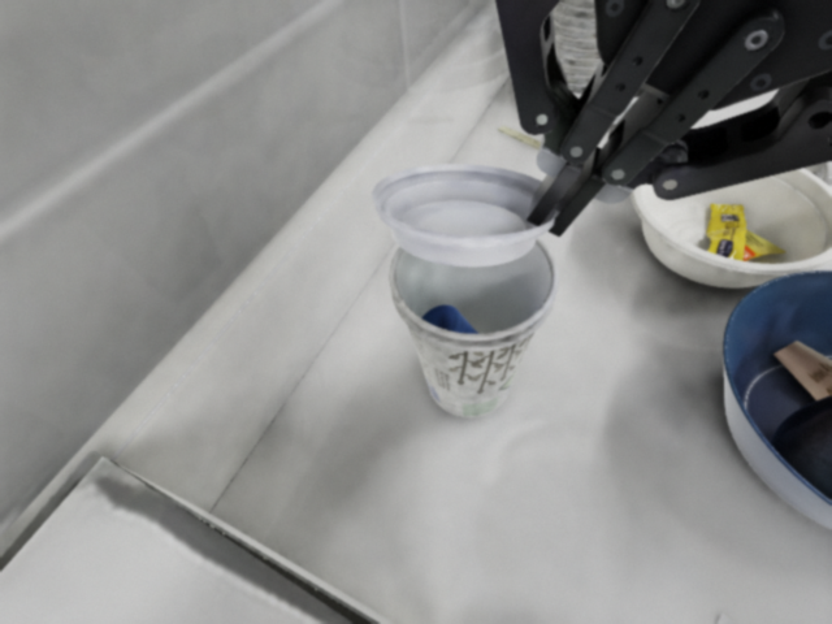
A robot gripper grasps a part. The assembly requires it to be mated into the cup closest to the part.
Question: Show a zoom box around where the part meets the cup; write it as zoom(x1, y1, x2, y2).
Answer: zoom(310, 40, 590, 320)
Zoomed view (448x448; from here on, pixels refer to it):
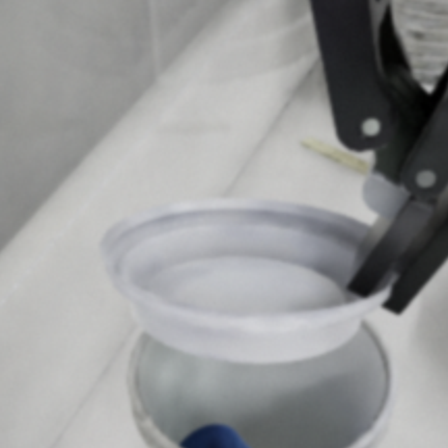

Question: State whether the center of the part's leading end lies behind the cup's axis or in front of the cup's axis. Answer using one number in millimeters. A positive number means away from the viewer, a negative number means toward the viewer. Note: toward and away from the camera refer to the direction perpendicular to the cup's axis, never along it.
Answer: 8.2

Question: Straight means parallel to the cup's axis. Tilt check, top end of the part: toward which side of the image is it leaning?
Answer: Right

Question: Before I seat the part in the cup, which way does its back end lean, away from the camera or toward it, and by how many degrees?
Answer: Away from the camera, by 17 degrees.

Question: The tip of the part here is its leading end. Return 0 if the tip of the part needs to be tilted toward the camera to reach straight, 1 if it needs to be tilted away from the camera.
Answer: 1

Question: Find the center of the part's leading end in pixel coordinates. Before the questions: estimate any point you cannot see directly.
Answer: (244, 306)

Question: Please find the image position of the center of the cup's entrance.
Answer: (259, 366)

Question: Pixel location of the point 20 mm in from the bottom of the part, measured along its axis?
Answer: (249, 247)

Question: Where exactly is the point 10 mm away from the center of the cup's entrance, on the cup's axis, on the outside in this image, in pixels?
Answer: (260, 344)

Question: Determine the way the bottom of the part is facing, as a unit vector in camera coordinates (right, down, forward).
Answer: [-0.02, 0.81, 0.58]

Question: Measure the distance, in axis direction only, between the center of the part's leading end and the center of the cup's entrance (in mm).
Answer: 18.9 mm

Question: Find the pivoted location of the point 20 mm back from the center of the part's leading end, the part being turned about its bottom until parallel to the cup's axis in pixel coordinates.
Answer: (245, 257)

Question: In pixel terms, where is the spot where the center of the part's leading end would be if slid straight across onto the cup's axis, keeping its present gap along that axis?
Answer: (261, 325)

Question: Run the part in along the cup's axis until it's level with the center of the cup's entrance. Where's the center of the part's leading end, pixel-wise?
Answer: (244, 348)
